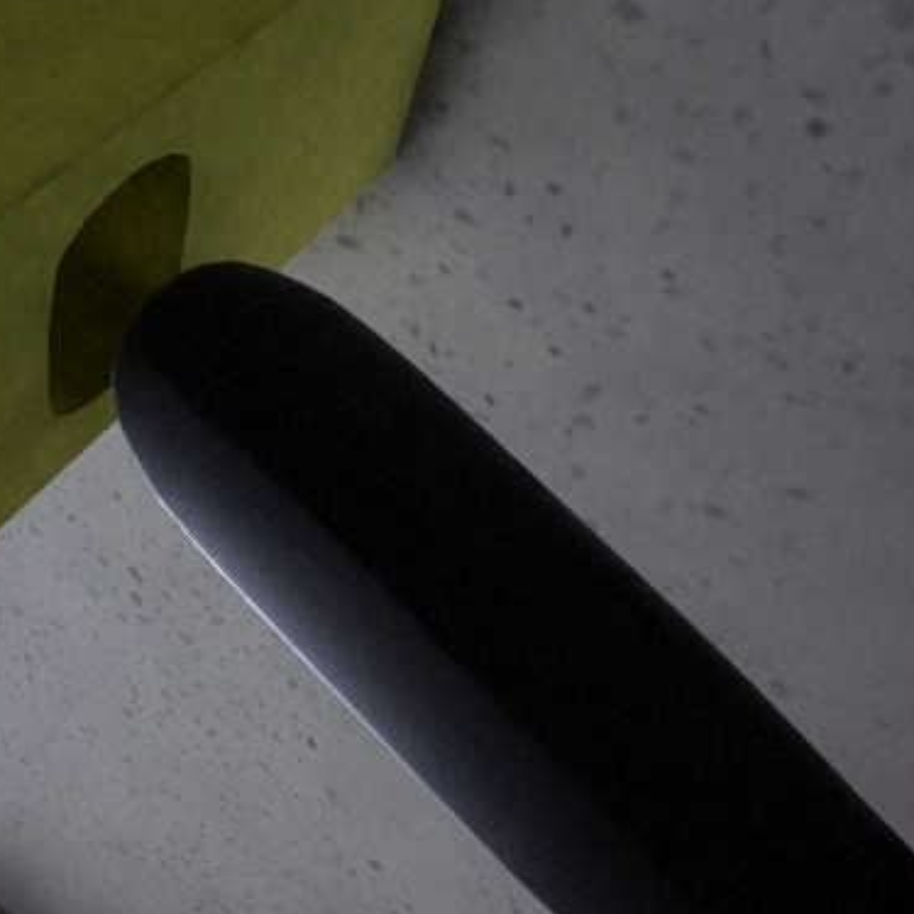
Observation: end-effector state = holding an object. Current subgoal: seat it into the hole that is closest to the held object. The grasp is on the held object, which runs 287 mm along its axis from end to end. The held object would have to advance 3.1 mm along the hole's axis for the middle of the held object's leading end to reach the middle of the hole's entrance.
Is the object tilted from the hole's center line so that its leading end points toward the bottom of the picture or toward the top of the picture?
up

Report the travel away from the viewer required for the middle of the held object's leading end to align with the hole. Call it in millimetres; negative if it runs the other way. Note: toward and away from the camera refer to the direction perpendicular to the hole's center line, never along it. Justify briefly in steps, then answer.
Leading end at (146, 306), hole at (120, 290)
Gap along the axis ≈ 3.1 mm
Pushed straight in, it lands at (123, 290)
Its miss has a component of 2.7 px away from the viewer
Scale that way ≈ 3.87 px/mm
Offset = 2.7 / 3.87 = 0.7 mm
Final answer: -0.7

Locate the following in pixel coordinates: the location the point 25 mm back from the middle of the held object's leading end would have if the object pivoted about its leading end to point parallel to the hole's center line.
(349, 441)
